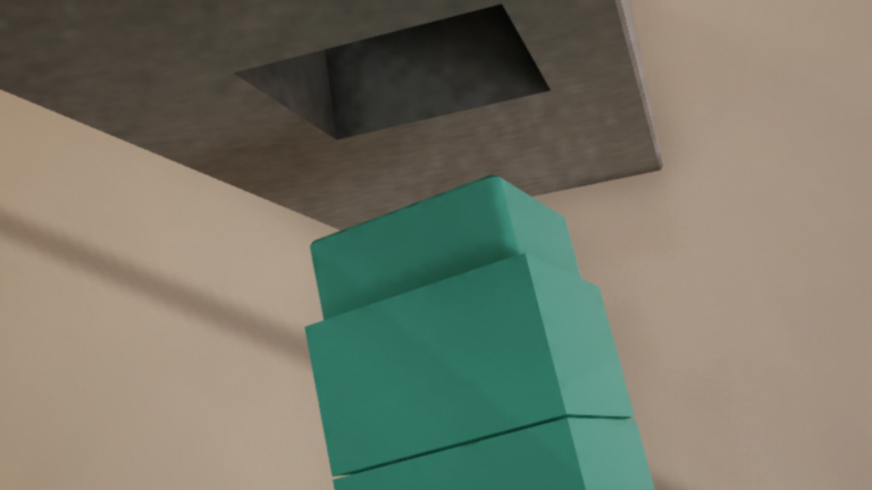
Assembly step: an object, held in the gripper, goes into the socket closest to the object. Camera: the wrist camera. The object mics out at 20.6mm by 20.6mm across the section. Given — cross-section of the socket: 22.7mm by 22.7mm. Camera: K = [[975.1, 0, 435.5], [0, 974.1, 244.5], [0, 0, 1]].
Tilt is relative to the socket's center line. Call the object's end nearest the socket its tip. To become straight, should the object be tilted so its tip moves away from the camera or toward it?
It should be tilted so its tip moves toward the camera.
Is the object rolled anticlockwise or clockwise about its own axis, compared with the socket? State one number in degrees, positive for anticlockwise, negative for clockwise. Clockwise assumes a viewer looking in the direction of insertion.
+8.7
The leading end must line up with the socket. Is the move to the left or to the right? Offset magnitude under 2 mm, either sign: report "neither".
neither
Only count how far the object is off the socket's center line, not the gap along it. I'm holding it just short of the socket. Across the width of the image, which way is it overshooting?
To the right.
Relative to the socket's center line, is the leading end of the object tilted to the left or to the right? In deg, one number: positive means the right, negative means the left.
-4.3
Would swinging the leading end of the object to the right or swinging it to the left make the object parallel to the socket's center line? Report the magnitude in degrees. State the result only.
4.3 degrees right
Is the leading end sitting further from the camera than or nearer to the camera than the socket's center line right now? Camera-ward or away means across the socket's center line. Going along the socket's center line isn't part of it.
further
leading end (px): [442, 228]
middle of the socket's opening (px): [406, 82]
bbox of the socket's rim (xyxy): [233, 3, 550, 140]
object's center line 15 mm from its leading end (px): [479, 385]
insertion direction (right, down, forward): [-0.14, -0.97, 0.18]
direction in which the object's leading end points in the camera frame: [-0.21, -0.94, 0.28]
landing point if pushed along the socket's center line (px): [423, 99]
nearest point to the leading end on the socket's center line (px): [426, 218]
